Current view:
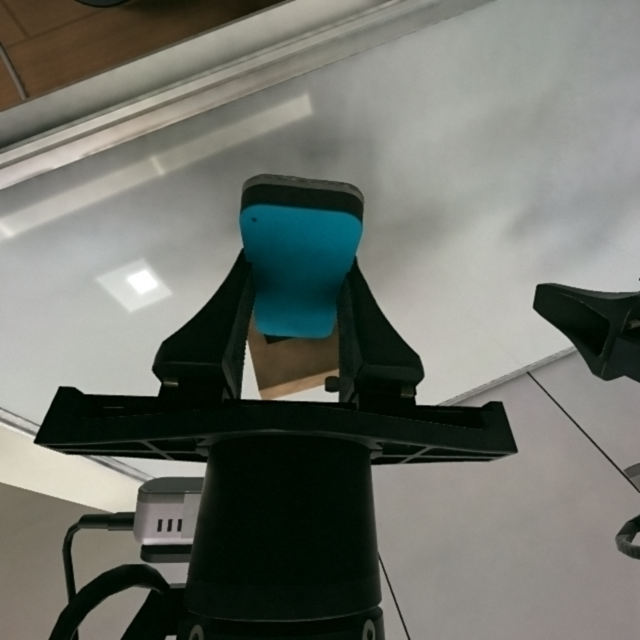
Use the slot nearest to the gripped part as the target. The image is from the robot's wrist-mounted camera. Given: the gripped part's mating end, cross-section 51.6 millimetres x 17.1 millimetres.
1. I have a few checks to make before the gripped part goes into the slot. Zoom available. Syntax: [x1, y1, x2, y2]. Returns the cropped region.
[130, 140, 410, 420]
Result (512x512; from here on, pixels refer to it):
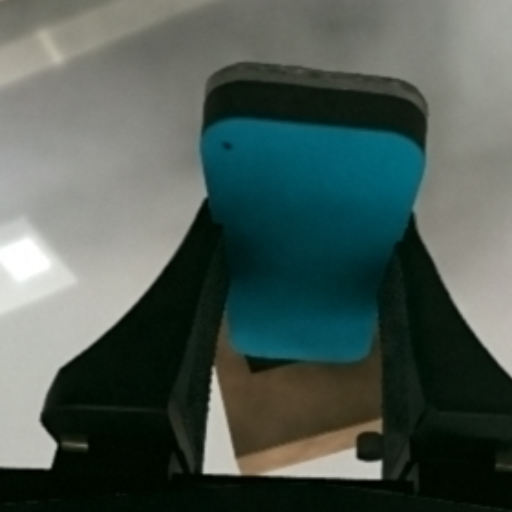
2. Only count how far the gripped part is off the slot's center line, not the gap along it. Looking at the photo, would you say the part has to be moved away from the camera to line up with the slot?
Yes
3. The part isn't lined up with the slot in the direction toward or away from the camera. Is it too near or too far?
Too near
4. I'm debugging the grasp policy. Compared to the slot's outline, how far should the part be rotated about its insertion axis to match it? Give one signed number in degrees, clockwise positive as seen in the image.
-18°
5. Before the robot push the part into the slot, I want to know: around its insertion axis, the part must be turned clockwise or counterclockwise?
Counterclockwise
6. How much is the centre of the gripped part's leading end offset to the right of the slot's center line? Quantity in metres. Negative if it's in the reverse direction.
-0.002
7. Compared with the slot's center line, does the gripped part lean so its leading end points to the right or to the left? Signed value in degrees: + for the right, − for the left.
-2
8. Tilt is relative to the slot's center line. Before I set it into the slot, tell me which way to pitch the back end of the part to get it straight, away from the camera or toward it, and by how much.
Toward the camera by 2°
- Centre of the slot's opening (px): x=307, y=336
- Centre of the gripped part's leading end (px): x=300, y=340
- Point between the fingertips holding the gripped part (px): x=308, y=233
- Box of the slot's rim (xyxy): [236, 301, 373, 371]
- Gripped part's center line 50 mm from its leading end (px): x=306, y=262
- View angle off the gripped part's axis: 28°
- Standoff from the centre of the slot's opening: 0.021 m
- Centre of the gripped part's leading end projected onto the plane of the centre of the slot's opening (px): x=300, y=362
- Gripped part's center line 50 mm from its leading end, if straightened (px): x=301, y=265
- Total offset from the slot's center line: 0.012 m
